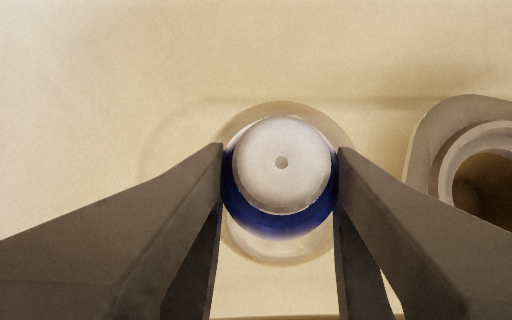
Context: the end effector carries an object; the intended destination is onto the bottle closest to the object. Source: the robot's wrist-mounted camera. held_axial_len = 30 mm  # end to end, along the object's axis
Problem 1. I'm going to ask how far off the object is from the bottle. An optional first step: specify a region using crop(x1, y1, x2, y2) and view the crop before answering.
crop(180, 60, 440, 320)
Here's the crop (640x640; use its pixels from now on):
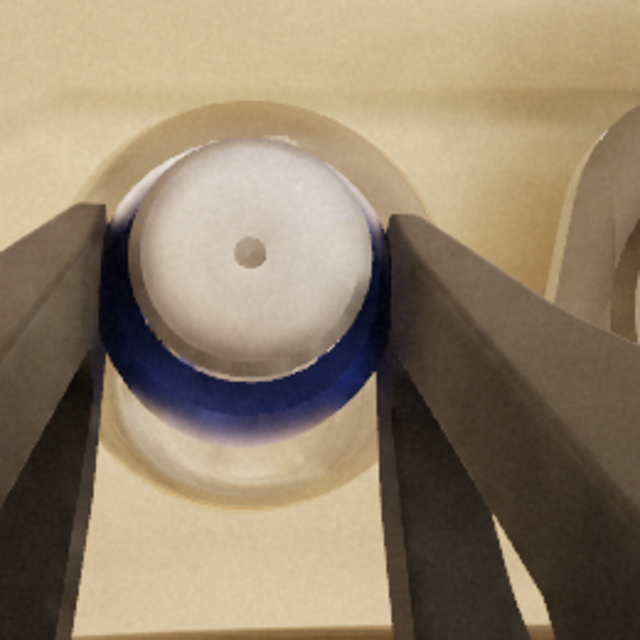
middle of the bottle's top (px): [255, 228]
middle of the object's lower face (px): [241, 308]
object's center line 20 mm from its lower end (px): [246, 274]
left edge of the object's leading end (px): [103, 308]
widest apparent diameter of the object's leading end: 277 px
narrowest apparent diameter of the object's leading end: 271 px
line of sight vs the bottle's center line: 11°
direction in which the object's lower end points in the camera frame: [0.02, 0.18, 0.98]
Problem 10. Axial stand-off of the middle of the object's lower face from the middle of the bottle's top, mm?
Hard to tell from nearly end-on: probably 0 to 16 mm. A look from the side would settle it.
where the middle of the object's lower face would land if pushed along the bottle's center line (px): [240, 324]
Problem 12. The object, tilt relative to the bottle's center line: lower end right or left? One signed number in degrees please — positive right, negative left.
-1
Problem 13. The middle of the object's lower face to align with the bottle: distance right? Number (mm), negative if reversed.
+2
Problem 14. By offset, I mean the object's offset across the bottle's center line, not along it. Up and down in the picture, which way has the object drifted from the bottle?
Down
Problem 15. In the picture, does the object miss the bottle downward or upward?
It misses downward in the picture.
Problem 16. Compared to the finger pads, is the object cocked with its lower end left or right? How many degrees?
0°
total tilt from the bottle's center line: 1°
